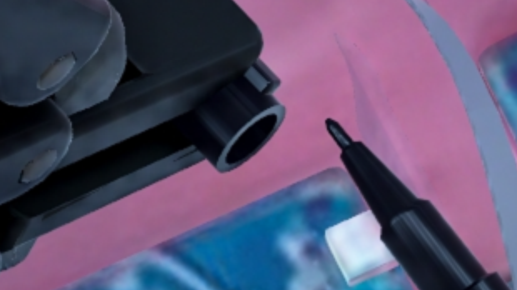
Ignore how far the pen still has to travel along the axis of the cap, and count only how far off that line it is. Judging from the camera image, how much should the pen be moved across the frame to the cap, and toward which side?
8.1 mm toward the left
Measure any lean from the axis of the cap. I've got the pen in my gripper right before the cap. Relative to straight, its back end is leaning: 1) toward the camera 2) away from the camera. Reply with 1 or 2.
2
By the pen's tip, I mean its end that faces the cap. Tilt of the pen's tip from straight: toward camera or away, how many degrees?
Toward, 10°
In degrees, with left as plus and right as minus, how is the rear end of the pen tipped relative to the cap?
+6°
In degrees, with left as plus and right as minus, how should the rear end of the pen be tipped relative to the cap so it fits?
-6°
